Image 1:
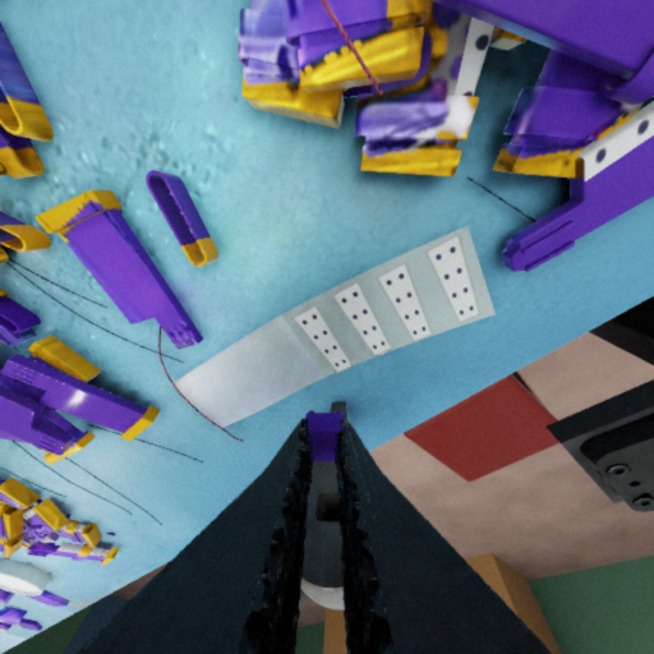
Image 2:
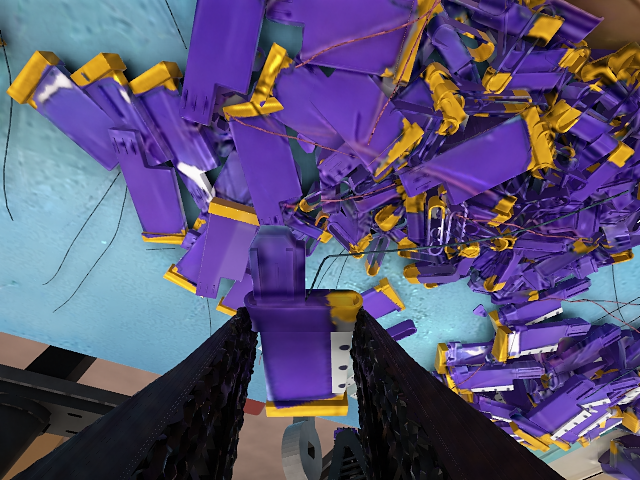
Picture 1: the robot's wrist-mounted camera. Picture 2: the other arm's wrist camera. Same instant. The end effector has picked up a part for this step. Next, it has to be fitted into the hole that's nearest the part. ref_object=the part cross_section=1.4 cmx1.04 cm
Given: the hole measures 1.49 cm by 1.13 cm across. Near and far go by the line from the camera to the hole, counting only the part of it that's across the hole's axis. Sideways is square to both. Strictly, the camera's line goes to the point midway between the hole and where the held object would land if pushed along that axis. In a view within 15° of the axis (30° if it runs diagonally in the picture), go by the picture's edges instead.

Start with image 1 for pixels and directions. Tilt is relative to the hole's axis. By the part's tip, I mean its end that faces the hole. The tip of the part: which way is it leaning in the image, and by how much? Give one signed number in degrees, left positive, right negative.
7°

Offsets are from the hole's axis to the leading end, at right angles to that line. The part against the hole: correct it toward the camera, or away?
toward the camera

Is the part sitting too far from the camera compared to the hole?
Yes

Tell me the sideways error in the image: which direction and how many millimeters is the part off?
Right, 3 mm

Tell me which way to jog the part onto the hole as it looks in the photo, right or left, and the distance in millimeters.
Left, 3 millimeters

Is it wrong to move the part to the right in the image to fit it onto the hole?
Yes

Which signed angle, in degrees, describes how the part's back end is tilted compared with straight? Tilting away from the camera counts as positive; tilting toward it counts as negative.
-13°

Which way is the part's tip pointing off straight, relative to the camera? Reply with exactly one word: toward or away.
away
